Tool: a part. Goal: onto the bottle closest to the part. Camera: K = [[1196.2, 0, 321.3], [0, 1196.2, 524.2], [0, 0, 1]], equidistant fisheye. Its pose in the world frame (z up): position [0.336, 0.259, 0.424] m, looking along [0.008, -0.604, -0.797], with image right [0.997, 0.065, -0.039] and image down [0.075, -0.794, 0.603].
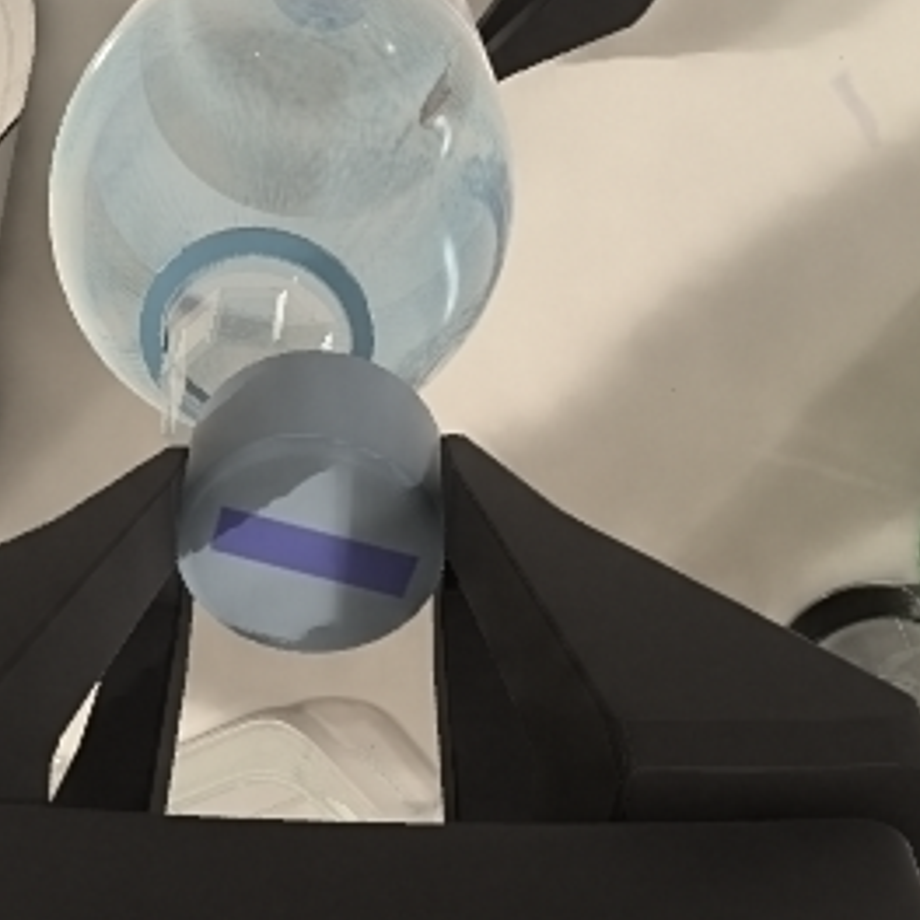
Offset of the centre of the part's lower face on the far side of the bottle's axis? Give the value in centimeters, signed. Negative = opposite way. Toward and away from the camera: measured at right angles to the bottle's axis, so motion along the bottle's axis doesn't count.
-0.51

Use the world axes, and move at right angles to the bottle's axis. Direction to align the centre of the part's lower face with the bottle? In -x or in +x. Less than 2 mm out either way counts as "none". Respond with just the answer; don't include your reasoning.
-x

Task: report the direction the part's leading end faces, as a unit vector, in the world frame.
[0.00, -0.03, -1.00]

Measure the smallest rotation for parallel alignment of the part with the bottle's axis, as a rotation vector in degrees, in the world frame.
[1, 0, 0]

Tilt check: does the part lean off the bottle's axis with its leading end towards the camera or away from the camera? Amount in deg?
Away, 1°

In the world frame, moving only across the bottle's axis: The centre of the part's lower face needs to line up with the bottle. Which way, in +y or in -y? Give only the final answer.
-y

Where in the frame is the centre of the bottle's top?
(243, 410)

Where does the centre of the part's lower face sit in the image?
(316, 463)

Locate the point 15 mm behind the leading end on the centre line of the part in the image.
(310, 542)

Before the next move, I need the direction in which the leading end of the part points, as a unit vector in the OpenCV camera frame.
[0.04, -0.58, 0.81]

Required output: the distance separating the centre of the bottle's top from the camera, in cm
15.1 cm

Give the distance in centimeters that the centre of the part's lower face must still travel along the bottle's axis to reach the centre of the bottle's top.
1.71 cm

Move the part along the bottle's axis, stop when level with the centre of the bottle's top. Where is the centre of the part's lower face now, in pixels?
(322, 385)
